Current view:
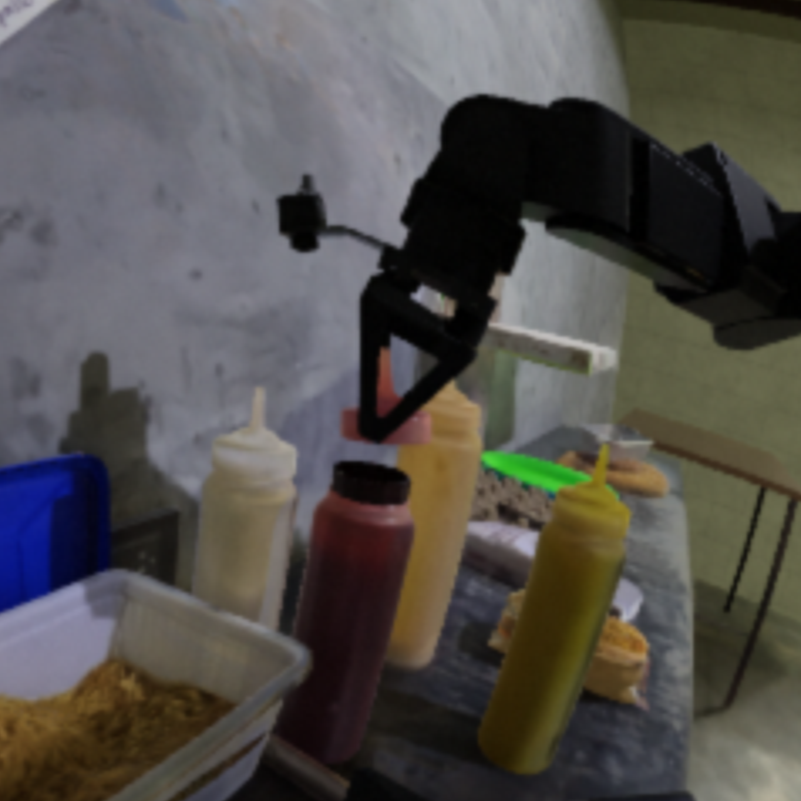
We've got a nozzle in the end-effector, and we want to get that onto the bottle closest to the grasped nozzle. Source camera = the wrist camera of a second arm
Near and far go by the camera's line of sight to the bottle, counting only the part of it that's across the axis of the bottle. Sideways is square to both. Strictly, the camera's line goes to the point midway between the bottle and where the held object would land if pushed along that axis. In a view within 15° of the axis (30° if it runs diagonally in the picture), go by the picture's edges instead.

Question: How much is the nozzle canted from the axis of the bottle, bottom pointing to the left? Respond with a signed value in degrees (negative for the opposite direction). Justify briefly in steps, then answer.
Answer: Bottom at (385, 439)
50 mm back along its center line: (386, 354)
If it were straight, that would be at (395, 356)
The difference has a component of 9.3 px to the left
At about 1.67 px/mm, that's 9.3 / 1.67 = 5.6 mm
Its top leans asin(5.6 / 50) = 6° that way, so its bottom points to the right
=> -6

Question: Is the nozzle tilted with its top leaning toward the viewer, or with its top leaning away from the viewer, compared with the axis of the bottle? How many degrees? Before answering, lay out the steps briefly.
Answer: If it were straight, the nozzle would be seen about 79° from end-on
It's seen about 81° from end-on
Its top leans 81 - 79 = 2° away from the viewer, so its bottom points toward the viewer
=> 2° away
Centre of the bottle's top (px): (371, 471)
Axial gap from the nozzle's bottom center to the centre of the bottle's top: 21.4 mm
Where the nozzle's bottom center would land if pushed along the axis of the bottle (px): (380, 473)
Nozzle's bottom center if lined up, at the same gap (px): (376, 437)
